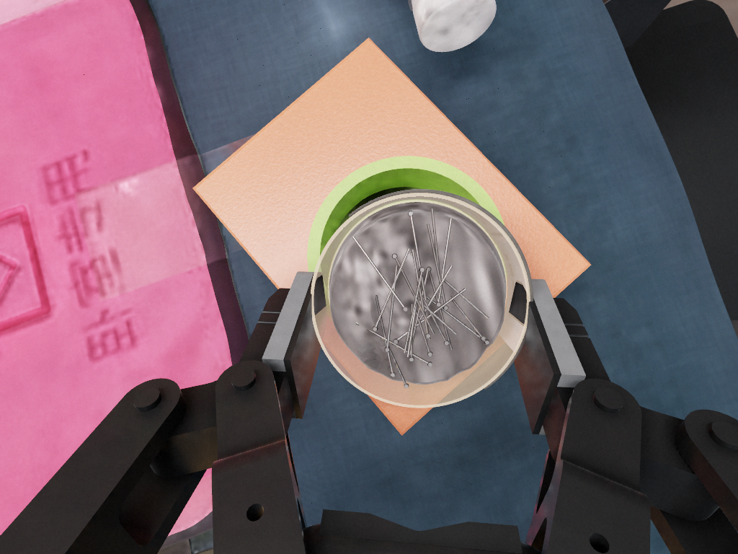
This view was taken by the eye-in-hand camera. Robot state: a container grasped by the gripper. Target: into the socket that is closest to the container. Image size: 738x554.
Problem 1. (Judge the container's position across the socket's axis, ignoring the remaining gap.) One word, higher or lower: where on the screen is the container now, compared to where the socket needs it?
lower
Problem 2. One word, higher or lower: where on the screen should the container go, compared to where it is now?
higher
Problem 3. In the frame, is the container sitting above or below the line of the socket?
Below
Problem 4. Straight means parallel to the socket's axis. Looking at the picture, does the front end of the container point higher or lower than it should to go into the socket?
higher
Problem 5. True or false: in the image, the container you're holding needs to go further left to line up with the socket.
True
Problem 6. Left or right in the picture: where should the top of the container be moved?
Right
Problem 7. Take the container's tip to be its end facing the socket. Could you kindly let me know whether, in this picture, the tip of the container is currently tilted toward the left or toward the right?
The tip is tilted toward the right.
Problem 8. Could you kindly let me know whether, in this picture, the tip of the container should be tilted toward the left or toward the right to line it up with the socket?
The tip should be tilted toward the left.
